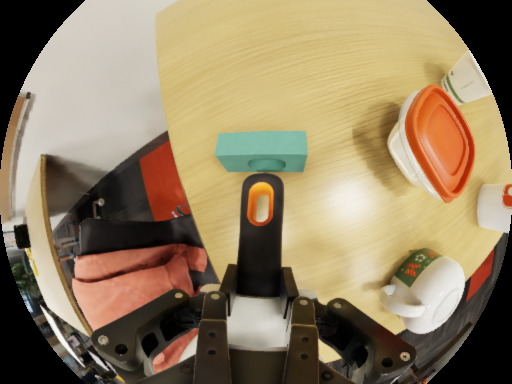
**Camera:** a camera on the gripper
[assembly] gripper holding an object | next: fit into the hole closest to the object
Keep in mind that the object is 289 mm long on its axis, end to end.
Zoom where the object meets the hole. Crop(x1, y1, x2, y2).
crop(130, 80, 380, 330)
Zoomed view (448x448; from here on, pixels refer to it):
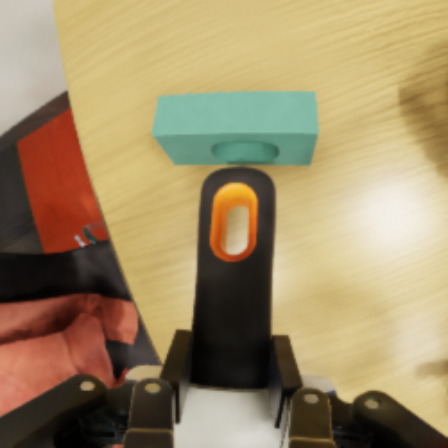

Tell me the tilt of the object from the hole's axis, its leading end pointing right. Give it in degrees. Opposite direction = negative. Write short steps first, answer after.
Leading end at (239, 171)
50 mm back along its center line: (235, 271)
If it were straight, that would be at (234, 272)
The difference has a component of 1.1 px right
At about 2.16 px/mm, that's 1.1 / 2.16 = 0.5 mm
Its back end leans asin(0.5 / 50) = 1° that way, so its leading end points left
Final answer: -1

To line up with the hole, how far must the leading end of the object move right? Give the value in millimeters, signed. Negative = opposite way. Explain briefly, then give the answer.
Leading end at (239, 171), hole at (244, 151)
Gap along the axis ≈ 16.2 mm
Pushed straight in, it lands at (241, 142)
Its miss has a component of 4.0 px left
Scale that way ≈ 1.86 px/mm
Offset = 4.0 / 1.86 = 2.2 mm
Final answer: 2.2

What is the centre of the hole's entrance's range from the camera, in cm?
17.6 cm

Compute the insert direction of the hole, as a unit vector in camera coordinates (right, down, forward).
[0.06, -0.96, 0.28]

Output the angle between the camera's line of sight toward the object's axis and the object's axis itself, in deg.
67

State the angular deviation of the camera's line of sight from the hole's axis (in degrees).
65

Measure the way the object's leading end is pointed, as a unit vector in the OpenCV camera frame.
[0.05, -0.95, 0.29]

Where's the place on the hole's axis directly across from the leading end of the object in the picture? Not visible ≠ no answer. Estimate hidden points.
(243, 178)
